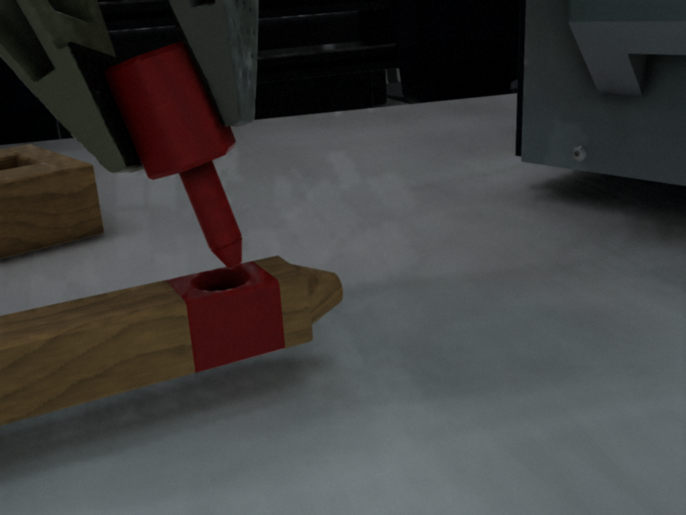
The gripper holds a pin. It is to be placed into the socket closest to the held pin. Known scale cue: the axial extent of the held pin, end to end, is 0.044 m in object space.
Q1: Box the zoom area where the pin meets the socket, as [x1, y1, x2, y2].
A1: [130, 120, 360, 350]
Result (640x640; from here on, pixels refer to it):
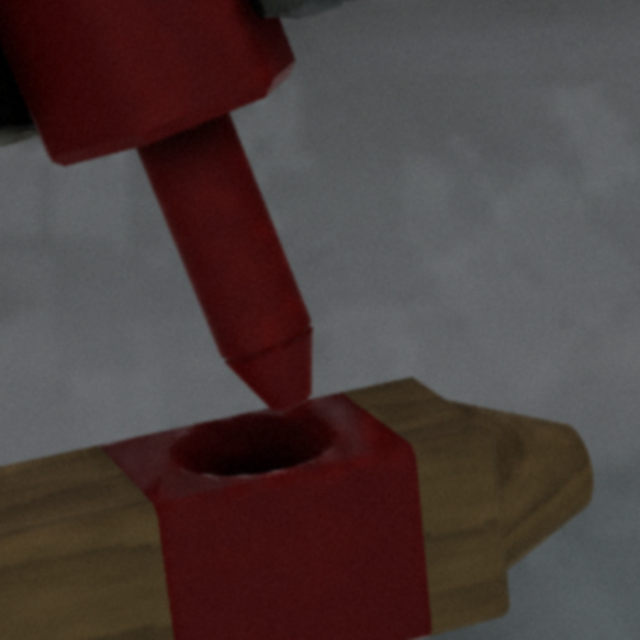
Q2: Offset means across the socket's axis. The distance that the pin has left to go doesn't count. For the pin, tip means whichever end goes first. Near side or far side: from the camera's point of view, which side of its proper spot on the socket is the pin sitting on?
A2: Near side
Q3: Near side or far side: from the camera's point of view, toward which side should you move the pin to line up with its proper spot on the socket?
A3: Far side
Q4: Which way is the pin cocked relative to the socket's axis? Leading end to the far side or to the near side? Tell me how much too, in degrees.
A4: 6° to the near side
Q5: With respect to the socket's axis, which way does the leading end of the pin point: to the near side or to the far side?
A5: Near side
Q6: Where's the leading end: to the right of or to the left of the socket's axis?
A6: Right
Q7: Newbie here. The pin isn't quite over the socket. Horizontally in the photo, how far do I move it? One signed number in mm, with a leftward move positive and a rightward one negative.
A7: +3.2 mm
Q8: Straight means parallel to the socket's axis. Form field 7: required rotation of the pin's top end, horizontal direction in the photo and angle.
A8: Right, 15°
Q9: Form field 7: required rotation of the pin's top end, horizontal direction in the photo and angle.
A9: Right, 15°
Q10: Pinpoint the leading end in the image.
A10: (292, 404)
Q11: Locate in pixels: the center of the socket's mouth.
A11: (252, 444)
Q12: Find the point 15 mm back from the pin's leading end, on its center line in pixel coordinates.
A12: (215, 213)
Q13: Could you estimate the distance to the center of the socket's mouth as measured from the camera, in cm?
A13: 17.1 cm
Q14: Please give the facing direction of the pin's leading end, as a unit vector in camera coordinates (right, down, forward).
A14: [0.33, 0.91, 0.26]
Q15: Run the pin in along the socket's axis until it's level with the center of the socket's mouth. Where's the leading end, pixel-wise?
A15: (299, 468)
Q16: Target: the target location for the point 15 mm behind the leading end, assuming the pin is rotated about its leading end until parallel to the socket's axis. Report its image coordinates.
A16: (270, 204)
